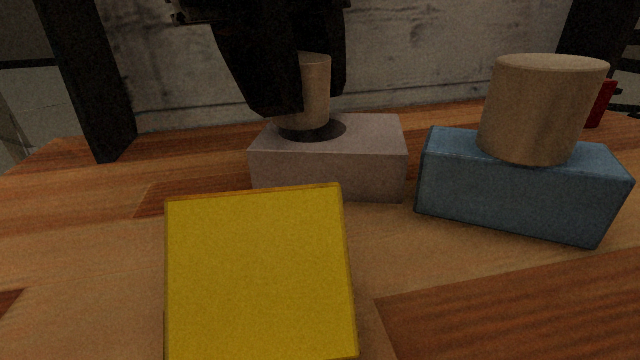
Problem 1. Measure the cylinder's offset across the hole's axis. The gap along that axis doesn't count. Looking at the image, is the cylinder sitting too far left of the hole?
Yes
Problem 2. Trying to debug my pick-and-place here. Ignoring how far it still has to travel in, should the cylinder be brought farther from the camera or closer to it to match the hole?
Closer
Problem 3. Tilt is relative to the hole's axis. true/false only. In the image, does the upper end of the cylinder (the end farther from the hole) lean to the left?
false
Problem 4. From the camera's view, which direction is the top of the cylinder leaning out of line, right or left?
Right
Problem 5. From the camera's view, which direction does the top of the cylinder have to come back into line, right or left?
Left
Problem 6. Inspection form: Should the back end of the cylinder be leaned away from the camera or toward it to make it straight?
The back end should be leaned 2° away from the camera.
